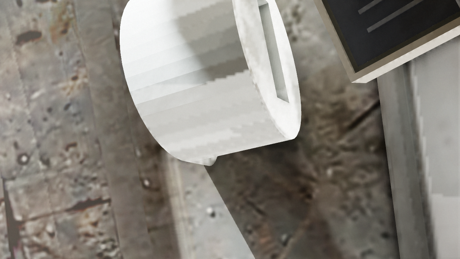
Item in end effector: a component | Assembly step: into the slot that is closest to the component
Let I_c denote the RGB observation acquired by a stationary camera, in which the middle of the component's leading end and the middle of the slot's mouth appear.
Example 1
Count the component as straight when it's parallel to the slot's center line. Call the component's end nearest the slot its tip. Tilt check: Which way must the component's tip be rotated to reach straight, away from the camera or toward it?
The tip must be rotated 14° toward the camera.
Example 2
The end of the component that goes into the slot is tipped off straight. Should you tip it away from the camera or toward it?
toward
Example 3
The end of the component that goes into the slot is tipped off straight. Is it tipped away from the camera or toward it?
away
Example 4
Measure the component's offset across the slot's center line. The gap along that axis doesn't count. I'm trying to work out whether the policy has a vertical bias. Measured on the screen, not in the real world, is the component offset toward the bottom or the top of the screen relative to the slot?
Bottom
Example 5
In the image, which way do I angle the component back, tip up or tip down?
Tip up
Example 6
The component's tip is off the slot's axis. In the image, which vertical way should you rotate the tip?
Up
